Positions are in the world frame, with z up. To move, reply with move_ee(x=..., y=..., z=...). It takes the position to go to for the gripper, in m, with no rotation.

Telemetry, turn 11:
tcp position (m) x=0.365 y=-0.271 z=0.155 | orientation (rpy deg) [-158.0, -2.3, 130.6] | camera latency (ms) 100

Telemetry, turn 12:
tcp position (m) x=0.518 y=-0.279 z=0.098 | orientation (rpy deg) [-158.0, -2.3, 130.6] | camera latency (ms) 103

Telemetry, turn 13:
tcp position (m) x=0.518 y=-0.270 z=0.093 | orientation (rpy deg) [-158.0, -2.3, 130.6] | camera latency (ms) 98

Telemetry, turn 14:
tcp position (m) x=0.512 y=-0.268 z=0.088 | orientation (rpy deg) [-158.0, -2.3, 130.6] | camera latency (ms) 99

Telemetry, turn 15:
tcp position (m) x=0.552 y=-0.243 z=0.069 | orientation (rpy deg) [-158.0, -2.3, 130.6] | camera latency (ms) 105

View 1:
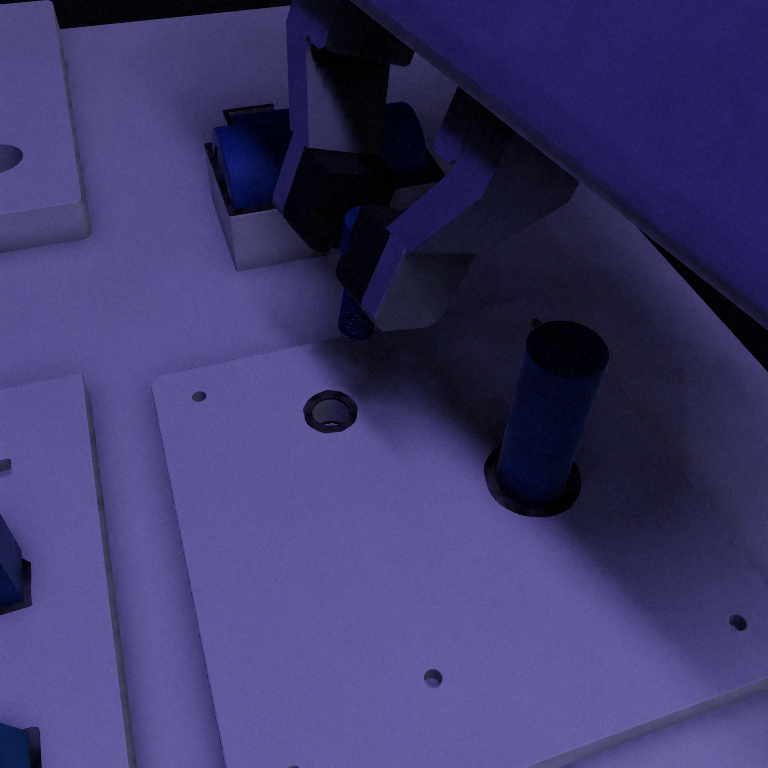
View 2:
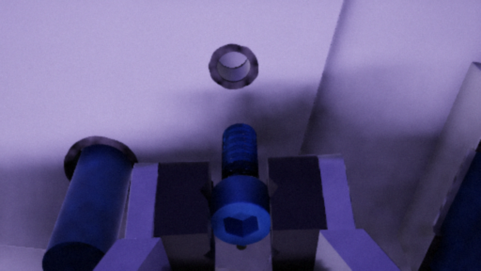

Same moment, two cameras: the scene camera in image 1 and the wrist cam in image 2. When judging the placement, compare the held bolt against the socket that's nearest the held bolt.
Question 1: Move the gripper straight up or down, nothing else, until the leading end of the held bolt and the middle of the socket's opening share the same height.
move_ee(x=0.552, y=-0.243, z=0.045)
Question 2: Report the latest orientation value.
[-158.0, -2.3, 130.6]
